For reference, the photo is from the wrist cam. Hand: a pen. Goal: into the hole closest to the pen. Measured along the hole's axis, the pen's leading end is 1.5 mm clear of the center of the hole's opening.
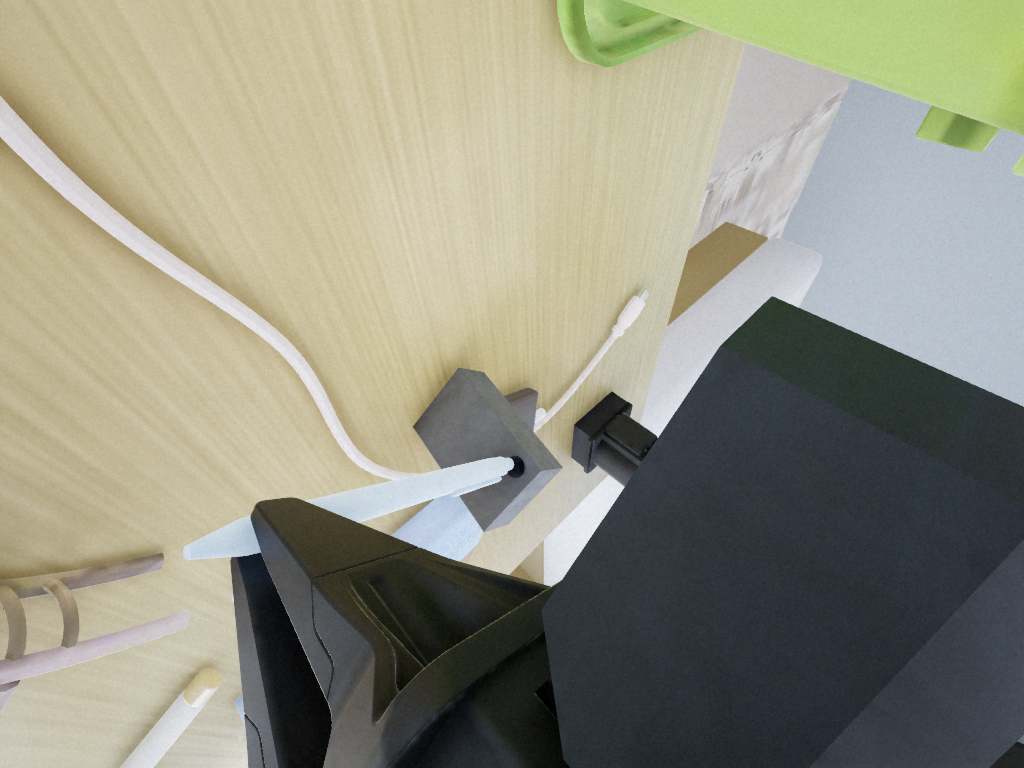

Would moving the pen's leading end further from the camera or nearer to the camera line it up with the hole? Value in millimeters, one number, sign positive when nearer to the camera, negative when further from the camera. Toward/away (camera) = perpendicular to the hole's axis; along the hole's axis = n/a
3
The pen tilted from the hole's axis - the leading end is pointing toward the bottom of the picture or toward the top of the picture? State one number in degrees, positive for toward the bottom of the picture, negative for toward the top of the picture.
-4
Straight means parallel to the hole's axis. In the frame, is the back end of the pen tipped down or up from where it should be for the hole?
down
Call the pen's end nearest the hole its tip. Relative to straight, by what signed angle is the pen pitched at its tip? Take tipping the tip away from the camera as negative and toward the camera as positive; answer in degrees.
-5°
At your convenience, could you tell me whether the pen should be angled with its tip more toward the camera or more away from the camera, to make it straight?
Toward
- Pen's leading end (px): x=508, y=464
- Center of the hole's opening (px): x=515, y=466
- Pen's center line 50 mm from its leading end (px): x=451, y=479
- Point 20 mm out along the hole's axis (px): x=492, y=469
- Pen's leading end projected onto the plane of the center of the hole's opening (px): x=510, y=463
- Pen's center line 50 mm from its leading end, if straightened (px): x=441, y=471
